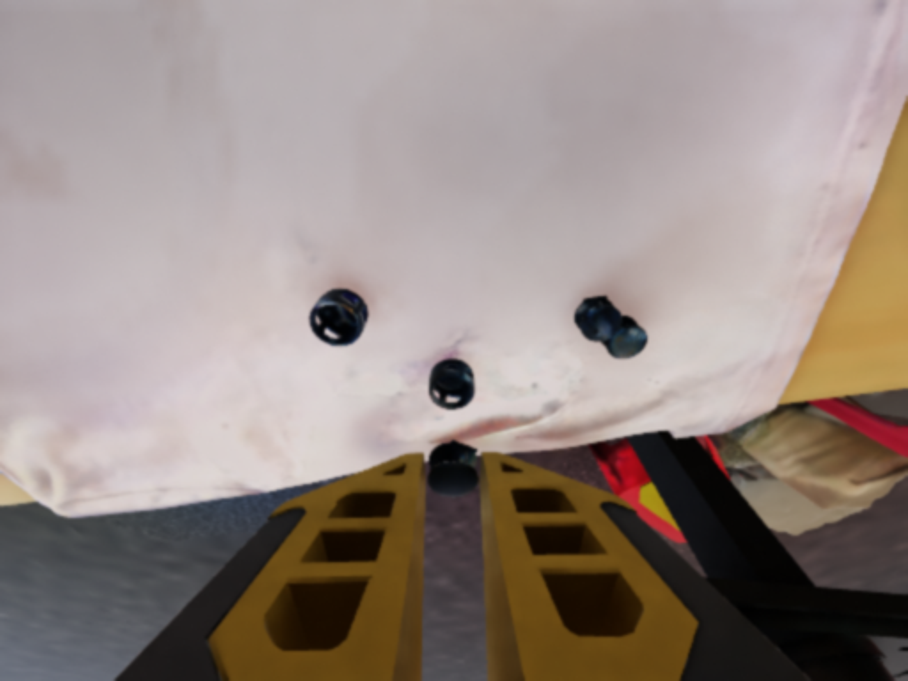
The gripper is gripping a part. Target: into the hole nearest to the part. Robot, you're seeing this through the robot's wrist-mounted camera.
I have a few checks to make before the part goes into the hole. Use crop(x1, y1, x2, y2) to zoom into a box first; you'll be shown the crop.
crop(350, 340, 530, 520)
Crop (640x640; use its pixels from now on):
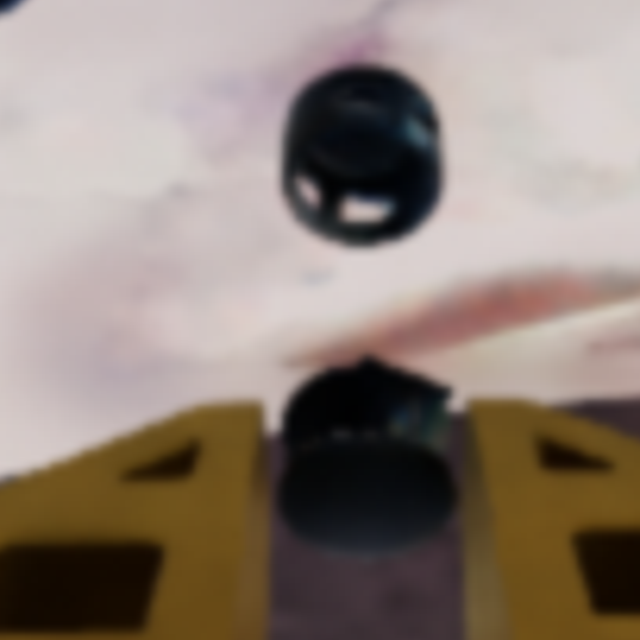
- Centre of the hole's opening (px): (362, 188)
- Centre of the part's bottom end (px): (366, 419)
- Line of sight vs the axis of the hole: 40 degrees
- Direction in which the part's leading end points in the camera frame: [-0.01, -0.53, 0.85]
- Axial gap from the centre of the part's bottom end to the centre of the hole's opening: 29.1 mm
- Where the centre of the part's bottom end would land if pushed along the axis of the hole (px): (364, 175)
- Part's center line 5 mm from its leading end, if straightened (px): (366, 475)
